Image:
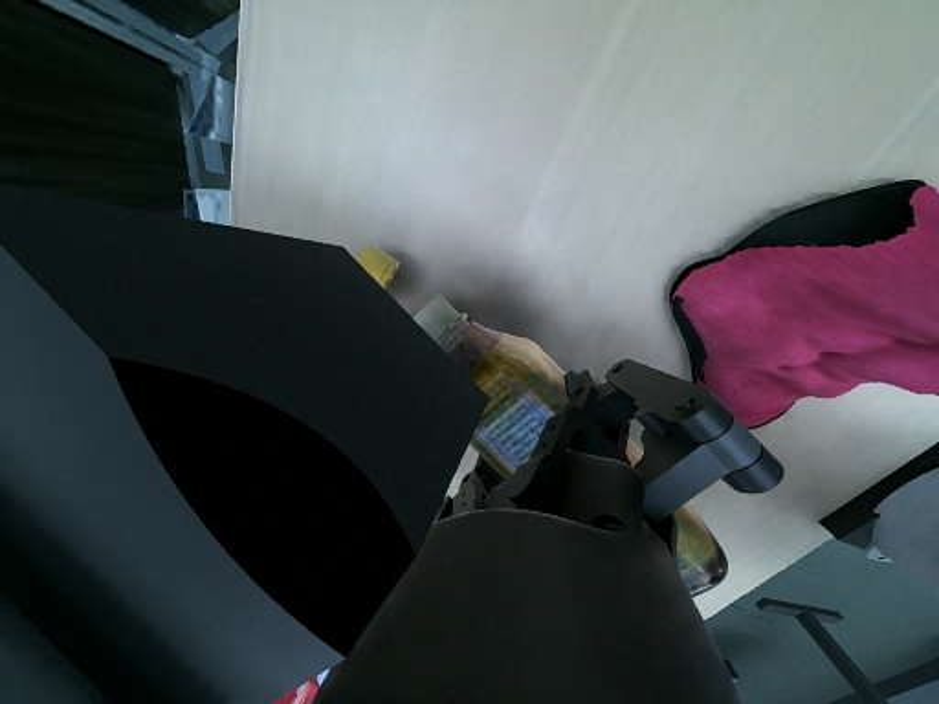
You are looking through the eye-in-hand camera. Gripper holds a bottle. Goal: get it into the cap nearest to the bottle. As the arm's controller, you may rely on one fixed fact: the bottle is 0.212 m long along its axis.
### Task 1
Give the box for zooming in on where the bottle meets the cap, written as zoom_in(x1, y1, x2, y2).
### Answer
zoom_in(360, 230, 600, 470)
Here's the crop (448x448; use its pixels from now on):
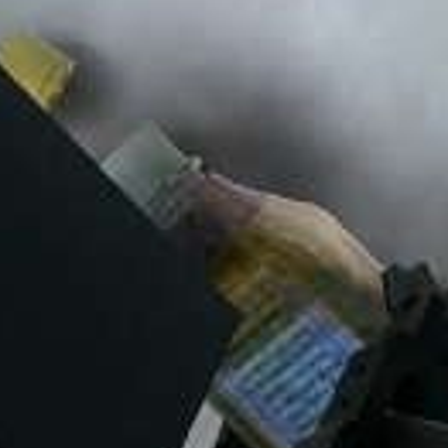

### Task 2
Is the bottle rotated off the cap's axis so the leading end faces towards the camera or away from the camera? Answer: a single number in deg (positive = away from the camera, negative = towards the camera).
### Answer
+16

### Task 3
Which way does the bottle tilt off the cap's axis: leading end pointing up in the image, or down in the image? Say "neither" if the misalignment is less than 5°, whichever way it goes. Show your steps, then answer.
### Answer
Leading end at [122, 151]
50 mm back along its center line: [232, 262]
If it were straight, that would be at [249, 227]
The difference has a component of 36.5 px down in the image
At about 3.0 px/mm, that's 36.5 / 3.0 = 12.2 mm
Its back end leans asin(12.2 / 50) = 14° that way, so its leading end points up in the image
=> Up
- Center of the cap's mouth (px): [51, 102]
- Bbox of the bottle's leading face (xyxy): [93, 122, 151, 179]
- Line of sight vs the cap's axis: 86°
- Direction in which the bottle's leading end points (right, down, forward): [-0.70, -0.71, -0.01]
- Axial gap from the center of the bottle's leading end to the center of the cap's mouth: 26.8 mm
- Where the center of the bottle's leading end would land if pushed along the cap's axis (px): [46, 105]
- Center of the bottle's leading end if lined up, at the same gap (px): [122, 146]
